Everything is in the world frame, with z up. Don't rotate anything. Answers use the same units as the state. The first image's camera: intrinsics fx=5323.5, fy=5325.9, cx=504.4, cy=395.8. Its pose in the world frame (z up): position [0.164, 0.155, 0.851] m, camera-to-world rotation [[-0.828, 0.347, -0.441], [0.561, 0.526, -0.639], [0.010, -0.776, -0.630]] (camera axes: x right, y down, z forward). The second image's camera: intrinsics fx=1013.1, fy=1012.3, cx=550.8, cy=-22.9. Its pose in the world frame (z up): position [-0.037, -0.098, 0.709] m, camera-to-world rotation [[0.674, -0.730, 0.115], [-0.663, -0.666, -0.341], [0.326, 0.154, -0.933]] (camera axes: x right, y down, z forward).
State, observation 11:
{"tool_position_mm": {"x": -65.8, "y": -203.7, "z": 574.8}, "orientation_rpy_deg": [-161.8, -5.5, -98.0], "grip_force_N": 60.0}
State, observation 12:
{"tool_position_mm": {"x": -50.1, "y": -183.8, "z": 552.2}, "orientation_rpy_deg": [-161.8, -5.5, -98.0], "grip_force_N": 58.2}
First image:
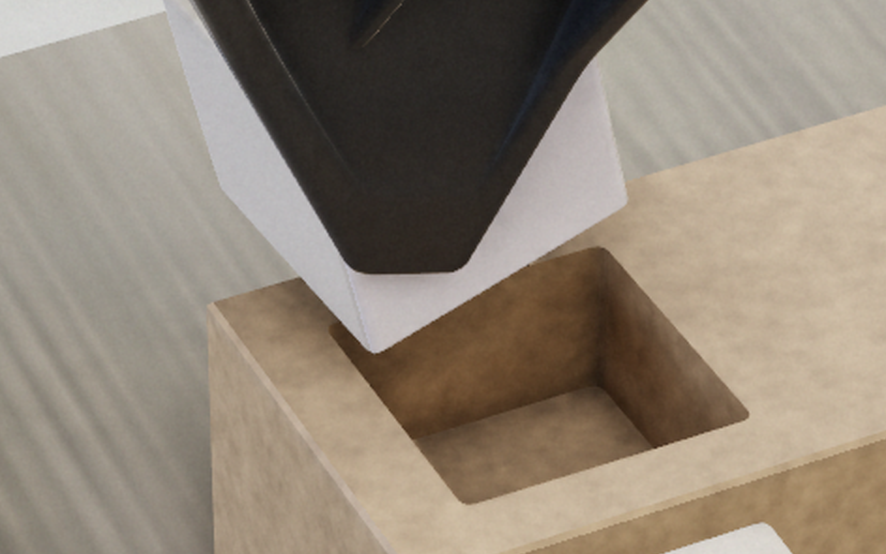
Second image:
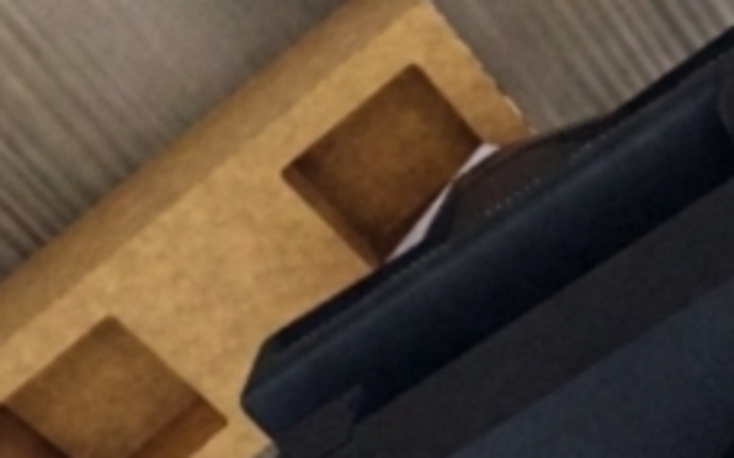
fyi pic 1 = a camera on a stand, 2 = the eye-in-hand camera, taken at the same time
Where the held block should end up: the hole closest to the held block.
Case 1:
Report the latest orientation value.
[-161.8, -5.5, -98.0]

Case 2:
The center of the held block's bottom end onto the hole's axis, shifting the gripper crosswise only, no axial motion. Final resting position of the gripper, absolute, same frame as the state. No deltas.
{"x": -49.9, "y": -164.0, "z": 552.2}

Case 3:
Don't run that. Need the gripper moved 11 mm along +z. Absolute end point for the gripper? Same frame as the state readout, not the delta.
{"x": -50.1, "y": -183.8, "z": 563.2}

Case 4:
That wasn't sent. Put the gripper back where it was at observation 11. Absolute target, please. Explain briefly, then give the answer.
Now at {"x": -50.1, "y": -183.8, "z": 552.2}
Move by {"x": -15.7, "y": -19.9, "z": 22.6}
x: -50.1 - 15.7 = -65.8
y: -183.8 - 19.9 = -203.7
z: 552.2 + 22.6 = 574.8
Answer: {"x": -65.8, "y": -203.7, "z": 574.8}
